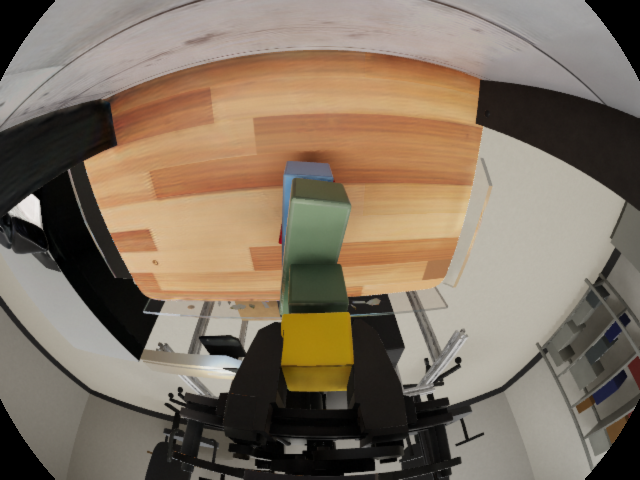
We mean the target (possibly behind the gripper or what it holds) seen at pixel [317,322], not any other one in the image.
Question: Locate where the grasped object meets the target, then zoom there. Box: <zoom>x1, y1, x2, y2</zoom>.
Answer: <zoom>240, 260, 380, 400</zoom>
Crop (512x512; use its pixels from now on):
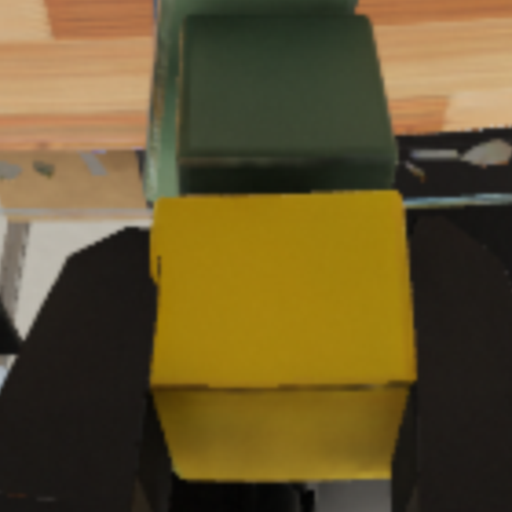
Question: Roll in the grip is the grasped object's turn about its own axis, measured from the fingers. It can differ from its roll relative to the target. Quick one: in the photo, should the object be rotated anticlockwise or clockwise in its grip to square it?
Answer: It should be rotated clockwise in its grip.
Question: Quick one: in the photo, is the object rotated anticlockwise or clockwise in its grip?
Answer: It's rotated anticlockwise in its grip.
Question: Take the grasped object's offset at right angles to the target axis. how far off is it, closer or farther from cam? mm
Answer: closer, 2.0 mm
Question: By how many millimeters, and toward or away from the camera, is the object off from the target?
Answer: 2.0 mm toward the camera.
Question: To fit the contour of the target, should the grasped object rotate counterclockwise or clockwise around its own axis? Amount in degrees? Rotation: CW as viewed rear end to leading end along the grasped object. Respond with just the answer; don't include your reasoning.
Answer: 6.5° clockwise
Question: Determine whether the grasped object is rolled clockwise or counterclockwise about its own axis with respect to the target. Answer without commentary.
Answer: counterclockwise
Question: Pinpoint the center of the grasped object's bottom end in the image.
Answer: (286, 258)
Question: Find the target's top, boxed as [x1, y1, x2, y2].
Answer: [174, 155, 401, 287]
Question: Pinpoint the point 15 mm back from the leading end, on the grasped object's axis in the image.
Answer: (284, 358)
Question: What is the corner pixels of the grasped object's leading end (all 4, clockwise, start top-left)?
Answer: (153, 192), (403, 185), (398, 310), (190, 315)
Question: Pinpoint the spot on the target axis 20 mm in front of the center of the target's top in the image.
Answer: (292, 355)
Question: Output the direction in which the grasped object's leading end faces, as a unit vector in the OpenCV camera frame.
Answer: [0.01, -0.57, 0.82]
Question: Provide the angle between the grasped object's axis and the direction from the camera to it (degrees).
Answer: 55.9
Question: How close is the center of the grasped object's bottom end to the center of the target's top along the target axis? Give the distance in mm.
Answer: 6.5 mm
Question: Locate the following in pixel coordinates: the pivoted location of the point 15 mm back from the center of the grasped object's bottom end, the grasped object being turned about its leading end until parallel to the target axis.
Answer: (292, 358)
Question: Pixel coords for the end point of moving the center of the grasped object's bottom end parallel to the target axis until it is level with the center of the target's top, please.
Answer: (283, 219)
